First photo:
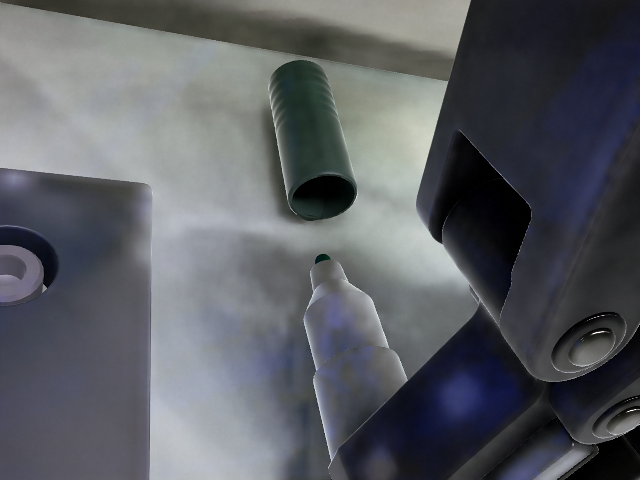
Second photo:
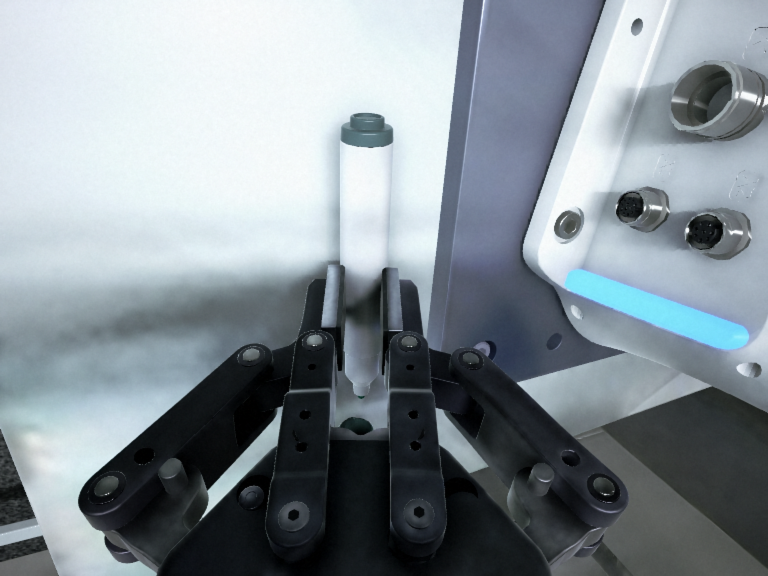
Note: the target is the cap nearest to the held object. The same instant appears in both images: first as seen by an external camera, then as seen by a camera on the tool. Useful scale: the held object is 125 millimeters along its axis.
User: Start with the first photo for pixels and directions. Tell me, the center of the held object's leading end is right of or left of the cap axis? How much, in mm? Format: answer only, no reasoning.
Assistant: 3.3 mm left

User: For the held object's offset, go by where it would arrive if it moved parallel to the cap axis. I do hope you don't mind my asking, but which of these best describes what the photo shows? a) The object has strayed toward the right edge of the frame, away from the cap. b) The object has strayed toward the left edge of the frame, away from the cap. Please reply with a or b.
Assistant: b

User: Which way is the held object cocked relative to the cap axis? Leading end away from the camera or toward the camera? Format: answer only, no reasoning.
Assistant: away

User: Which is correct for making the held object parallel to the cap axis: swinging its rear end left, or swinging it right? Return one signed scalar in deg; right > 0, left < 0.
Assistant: -4

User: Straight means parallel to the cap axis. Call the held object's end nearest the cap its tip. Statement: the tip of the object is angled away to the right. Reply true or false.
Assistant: false
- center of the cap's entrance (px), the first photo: [323, 197]
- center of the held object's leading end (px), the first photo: [321, 256]
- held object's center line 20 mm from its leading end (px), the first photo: [343, 328]
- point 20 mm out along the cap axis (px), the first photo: [338, 265]
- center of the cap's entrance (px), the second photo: [355, 429]
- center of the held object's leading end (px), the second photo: [361, 397]
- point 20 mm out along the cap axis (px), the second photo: [356, 395]
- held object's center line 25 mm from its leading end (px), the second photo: [362, 355]
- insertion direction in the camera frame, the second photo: [-0.03, 0.90, 0.43]
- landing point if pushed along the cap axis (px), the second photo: [360, 425]
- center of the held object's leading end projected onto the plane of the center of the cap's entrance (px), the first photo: [309, 200]

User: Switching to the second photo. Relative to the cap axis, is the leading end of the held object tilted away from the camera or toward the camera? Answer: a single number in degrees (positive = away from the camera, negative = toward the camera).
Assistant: 6

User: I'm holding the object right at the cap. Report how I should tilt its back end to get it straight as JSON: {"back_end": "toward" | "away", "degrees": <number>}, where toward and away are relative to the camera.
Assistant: {"back_end": "away", "degrees": 6}
